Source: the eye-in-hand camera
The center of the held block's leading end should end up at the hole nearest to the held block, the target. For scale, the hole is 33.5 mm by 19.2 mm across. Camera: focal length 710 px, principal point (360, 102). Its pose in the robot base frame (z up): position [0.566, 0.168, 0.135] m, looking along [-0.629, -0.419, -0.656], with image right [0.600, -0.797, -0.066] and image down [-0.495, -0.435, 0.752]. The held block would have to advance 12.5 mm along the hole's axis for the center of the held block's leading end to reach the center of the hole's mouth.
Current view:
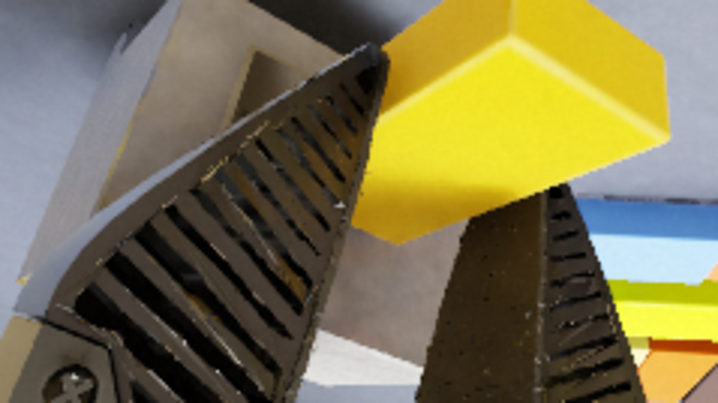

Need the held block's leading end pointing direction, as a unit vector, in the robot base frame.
[-0.99, -0.03, -0.16]

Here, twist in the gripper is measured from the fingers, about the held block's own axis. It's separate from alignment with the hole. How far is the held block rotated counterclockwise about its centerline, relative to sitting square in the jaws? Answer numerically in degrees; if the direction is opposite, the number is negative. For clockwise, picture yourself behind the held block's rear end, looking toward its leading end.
1.4

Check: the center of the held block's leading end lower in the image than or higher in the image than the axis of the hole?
Lower

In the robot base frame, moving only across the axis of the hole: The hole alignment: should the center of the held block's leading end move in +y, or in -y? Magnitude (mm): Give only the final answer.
+y, 3 mm

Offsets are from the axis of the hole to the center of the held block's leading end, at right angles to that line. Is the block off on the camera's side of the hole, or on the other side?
the camera's side

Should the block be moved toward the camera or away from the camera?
away from the camera

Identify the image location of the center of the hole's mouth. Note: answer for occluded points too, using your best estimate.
(313, 125)

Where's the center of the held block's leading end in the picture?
(341, 184)

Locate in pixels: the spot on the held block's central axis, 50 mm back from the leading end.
(549, 70)

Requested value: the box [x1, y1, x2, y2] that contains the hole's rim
[227, 49, 386, 199]

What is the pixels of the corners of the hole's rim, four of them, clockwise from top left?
(255, 49), (386, 120), (369, 199), (227, 132)

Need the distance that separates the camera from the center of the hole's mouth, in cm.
14.5 cm

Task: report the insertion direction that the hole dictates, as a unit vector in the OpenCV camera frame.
[-0.57, 0.31, 0.76]

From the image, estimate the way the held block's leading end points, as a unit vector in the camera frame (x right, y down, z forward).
[-0.56, 0.38, 0.74]

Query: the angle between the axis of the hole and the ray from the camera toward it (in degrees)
36.1°

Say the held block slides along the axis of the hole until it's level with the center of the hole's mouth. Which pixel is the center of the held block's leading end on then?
(306, 198)

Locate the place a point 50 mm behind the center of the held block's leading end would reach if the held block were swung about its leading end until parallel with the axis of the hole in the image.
(556, 97)
